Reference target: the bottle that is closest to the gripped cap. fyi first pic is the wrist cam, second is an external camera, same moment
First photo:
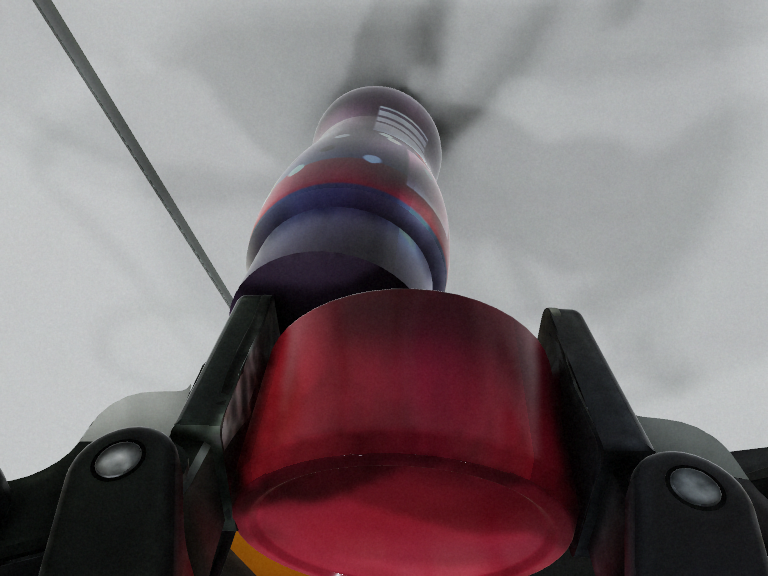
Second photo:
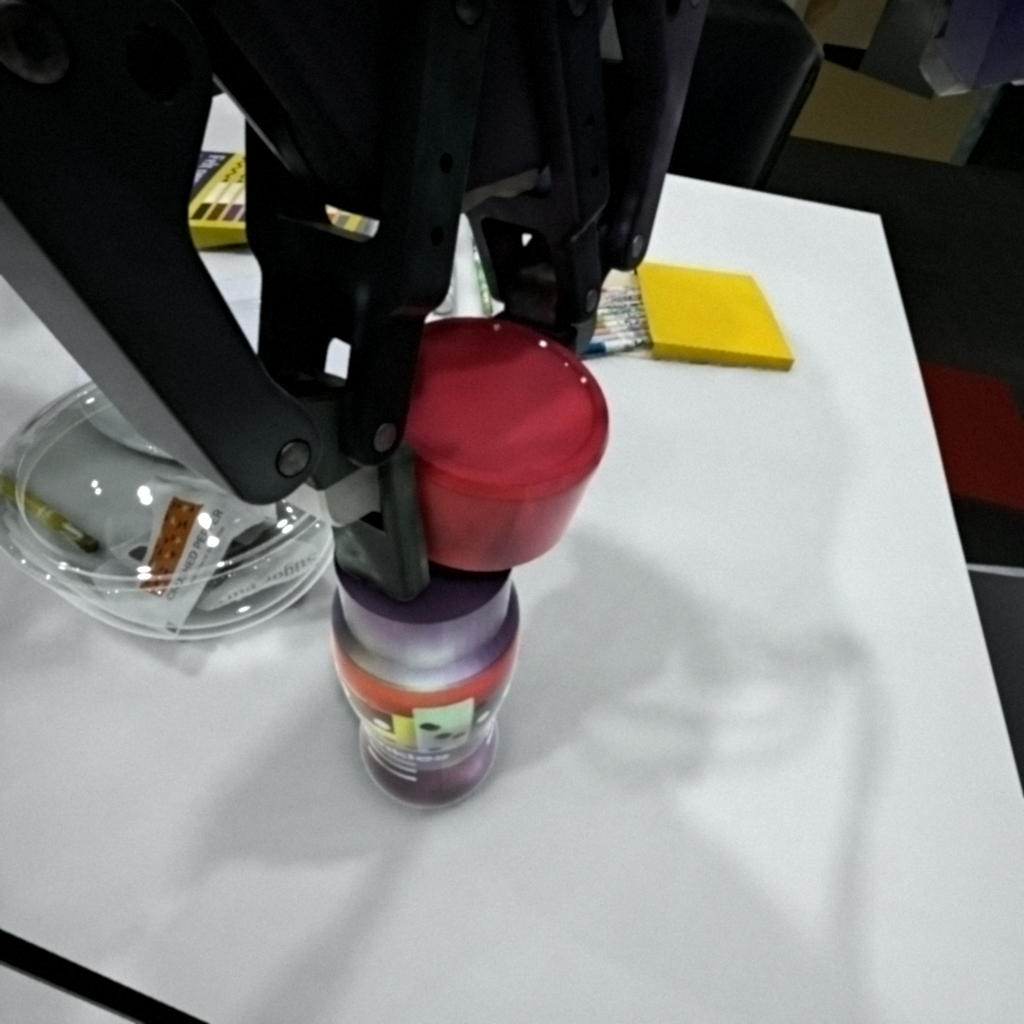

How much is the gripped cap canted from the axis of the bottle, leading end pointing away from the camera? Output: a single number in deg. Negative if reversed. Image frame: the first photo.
-8
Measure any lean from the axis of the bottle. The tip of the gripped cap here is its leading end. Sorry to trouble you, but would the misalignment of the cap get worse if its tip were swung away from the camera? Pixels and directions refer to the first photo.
No
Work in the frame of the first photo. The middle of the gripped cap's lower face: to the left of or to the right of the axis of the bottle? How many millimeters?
right, 16.2 mm
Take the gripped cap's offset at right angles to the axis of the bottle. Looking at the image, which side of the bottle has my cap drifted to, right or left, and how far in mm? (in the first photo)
Right, 16.2 mm
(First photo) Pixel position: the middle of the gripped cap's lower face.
(406, 386)
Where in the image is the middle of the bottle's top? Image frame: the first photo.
(329, 338)
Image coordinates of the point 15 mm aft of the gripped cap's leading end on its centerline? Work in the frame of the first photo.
(401, 461)
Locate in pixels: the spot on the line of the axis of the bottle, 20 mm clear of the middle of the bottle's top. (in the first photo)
(309, 414)
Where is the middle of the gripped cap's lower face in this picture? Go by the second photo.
(473, 478)
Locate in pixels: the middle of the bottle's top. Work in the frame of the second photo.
(424, 548)
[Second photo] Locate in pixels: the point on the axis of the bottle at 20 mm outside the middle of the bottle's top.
(423, 486)
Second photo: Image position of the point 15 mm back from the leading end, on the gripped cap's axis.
(484, 432)
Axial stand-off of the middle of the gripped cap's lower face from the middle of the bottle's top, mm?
11.3 mm
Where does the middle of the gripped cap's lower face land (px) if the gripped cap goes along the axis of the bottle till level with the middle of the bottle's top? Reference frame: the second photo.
(471, 511)
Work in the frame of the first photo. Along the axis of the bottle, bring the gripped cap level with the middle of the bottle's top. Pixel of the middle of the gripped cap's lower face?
(408, 346)
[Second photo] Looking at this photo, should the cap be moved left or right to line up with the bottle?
It should be moved left.
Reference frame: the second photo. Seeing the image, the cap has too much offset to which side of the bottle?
The right
